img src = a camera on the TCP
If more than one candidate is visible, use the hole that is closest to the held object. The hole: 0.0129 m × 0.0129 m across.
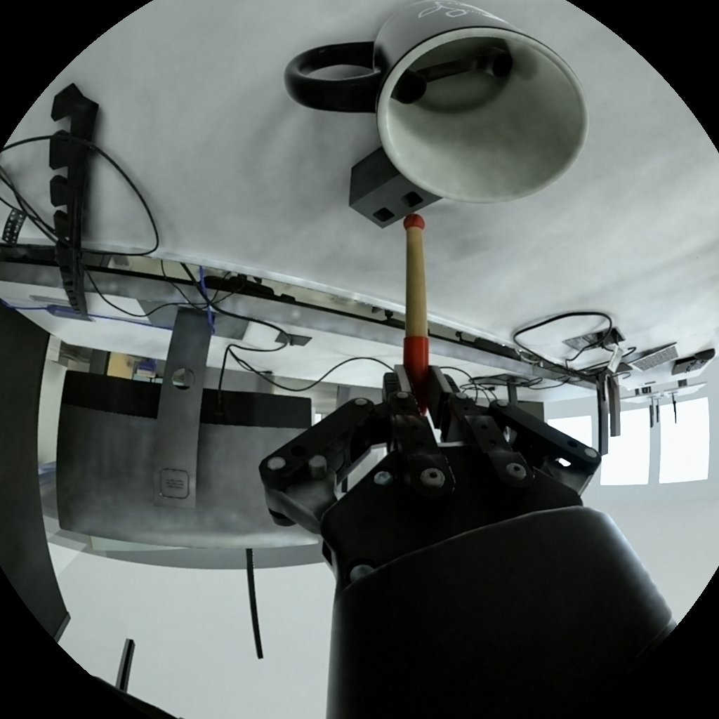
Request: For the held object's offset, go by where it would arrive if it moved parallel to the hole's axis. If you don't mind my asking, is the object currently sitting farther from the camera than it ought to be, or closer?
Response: farther
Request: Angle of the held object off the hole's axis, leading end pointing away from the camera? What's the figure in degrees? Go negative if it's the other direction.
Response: -7
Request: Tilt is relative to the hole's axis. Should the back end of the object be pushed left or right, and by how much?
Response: Right, 2°
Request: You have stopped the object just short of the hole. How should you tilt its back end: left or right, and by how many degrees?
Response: Right, 2°
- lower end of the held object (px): [413, 216]
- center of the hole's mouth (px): [411, 199]
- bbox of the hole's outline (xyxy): [398, 190, 424, 208]
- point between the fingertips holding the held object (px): [413, 381]
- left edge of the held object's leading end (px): [405, 216]
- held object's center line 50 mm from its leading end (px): [415, 281]
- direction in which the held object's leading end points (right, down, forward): [0.04, -0.99, 0.10]
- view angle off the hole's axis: 45 degrees
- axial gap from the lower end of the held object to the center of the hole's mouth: 10 mm
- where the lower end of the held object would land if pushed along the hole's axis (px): [412, 206]
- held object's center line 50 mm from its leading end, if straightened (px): [418, 277]
